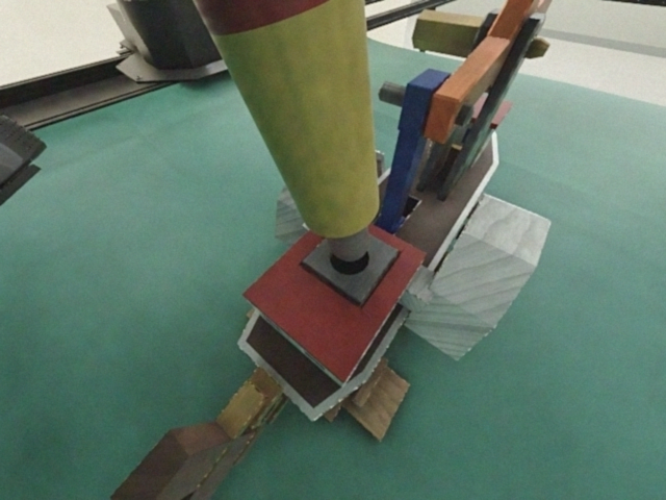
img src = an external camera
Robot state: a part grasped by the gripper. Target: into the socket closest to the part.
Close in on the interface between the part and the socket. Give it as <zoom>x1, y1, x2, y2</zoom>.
<zoom>270, 50, 490, 270</zoom>
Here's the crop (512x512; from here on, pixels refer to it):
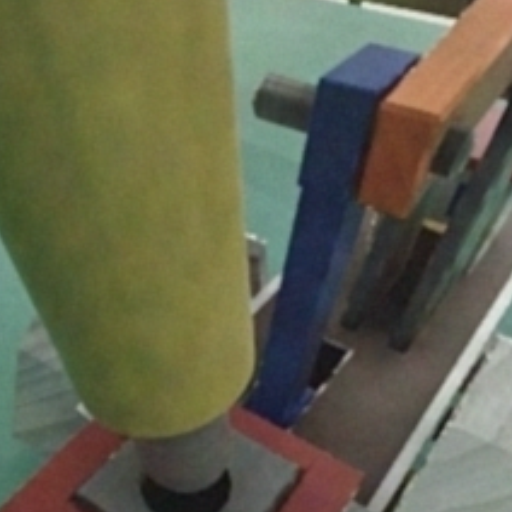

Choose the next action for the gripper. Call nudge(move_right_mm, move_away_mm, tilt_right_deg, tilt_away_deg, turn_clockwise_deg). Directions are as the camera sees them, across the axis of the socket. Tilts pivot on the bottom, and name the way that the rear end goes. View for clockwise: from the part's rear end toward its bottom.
nudge(-0.3, -1.9, 11, 2, 0)

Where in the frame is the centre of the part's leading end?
(189, 460)

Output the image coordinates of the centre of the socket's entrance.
(185, 482)

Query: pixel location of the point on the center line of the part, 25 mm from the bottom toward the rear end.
(156, 342)

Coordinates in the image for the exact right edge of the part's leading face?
(230, 458)

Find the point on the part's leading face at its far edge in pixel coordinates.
(191, 427)

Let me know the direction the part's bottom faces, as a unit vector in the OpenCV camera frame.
[0.22, 0.54, 0.81]

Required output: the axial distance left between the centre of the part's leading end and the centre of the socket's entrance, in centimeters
0.37

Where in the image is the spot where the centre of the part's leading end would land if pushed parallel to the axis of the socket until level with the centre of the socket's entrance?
(188, 473)
